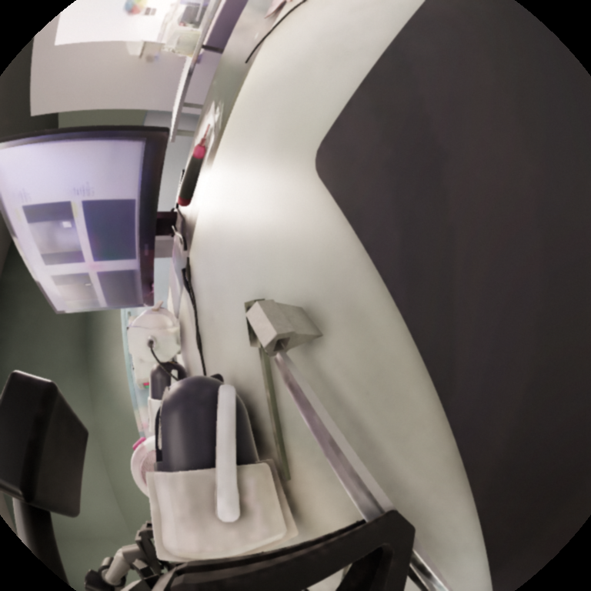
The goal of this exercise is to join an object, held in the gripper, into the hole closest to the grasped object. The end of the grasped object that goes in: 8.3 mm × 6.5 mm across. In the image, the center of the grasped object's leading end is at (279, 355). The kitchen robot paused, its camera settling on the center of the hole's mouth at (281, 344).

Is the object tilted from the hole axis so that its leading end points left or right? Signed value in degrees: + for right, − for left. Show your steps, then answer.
Leading end at (279, 355)
50 mm back along its center line: (330, 439)
If it were straight, that would be at (332, 438)
The difference has a component of 2.4 px left
At about 2.31 px/mm, that's 2.4 / 2.31 = 1.0 mm
Its tail end leans asin(1.0 / 50) = 1° that way, so its leading end points right
=> 1
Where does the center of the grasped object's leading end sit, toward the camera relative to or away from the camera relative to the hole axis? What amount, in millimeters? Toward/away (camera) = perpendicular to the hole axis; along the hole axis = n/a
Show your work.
Leading end at (279, 355), hole at (281, 344)
Gap along the axis ≈ 0.9 mm
Pushed straight in, it lands at (278, 354)
Its miss has a component of 6.9 px away from the camera
Scale that way ≈ 1.0 px/mm
Offset = 6.9 / 1.0 = 6.9 mm
=> Away, 6.9 mm
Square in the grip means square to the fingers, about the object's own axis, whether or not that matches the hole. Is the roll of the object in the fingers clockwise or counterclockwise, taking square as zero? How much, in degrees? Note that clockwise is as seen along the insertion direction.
Clockwise, 7°
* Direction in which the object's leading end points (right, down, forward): [-0.46, -0.61, 0.64]
